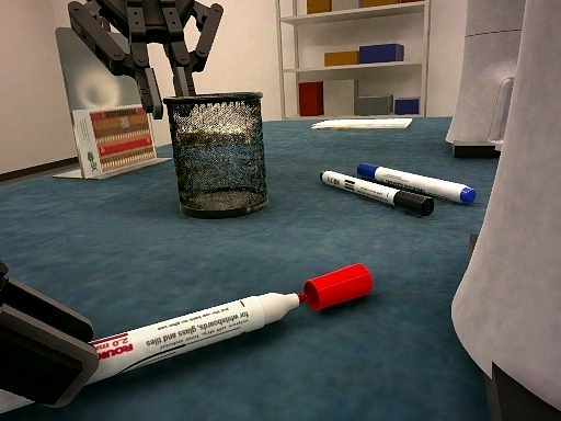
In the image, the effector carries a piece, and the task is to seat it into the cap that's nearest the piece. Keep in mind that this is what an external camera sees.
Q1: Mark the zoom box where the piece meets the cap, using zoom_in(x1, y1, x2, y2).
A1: zoom_in(250, 240, 360, 350)
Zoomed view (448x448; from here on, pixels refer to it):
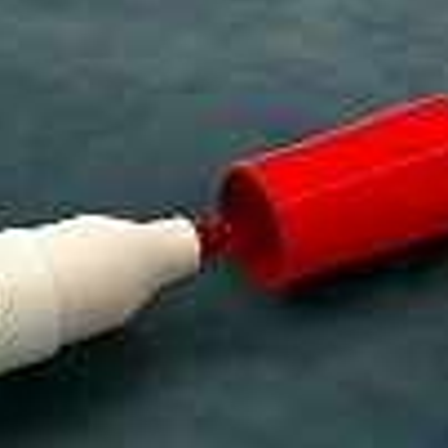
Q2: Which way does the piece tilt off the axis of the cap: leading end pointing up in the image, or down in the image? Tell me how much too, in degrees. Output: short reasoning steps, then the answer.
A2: Leading end at [230, 231]
20 mm back along its center line: [81, 276]
If it were straight, that would be at [82, 281]
The difference has a component of 4.4 px up in the image
At about 9.04 px/mm, that's 4.4 / 9.04 = 0.5 mm
Its back end leans asin(0.5 / 20) = 1° that way, so its leading end points down in the image
Answer: Down, 1°
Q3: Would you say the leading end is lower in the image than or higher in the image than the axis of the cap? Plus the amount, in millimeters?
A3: Higher, 0.3 mm
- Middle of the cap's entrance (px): [250, 226]
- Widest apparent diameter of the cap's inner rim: 113 px
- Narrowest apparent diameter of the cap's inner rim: 51 px
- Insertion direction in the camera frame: [0.87, -0.19, 0.45]
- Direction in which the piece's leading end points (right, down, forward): [0.88, -0.17, 0.45]
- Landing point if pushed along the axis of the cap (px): [258, 221]
